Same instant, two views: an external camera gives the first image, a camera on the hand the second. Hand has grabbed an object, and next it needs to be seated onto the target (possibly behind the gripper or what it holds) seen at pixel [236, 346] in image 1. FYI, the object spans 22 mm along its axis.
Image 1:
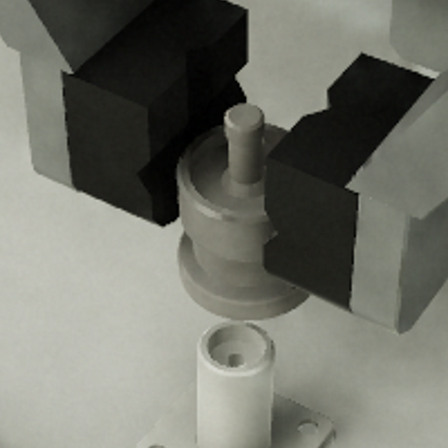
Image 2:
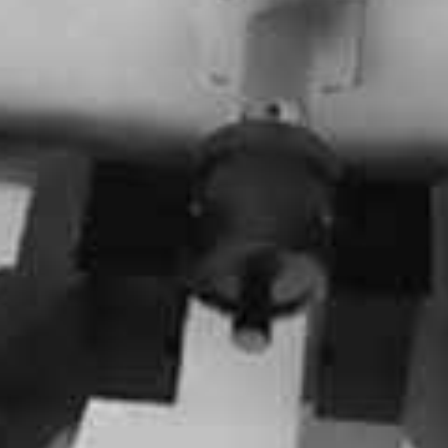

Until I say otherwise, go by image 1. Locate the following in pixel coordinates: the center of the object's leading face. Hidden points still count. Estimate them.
(250, 268)
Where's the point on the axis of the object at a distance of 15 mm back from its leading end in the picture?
(246, 167)
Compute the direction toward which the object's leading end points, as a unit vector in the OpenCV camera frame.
[0.00, 0.63, 0.78]
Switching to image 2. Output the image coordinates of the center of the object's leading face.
(266, 166)
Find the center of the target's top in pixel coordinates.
(270, 123)
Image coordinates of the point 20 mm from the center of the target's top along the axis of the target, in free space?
(255, 255)
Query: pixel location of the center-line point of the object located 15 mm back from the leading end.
(255, 284)
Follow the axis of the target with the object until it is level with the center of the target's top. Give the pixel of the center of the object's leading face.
(272, 105)
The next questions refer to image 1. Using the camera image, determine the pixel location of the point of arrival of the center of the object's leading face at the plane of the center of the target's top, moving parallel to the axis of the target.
(248, 333)
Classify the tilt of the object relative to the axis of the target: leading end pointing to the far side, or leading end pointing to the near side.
Far side
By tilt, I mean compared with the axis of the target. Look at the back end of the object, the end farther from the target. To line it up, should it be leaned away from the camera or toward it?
Away
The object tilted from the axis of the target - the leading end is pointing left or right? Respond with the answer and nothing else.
Right
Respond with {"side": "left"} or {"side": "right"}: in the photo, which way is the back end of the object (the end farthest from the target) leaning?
{"side": "left"}
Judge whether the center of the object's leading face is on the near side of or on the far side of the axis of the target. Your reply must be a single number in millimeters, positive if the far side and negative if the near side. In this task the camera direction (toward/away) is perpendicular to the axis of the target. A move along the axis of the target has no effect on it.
+2
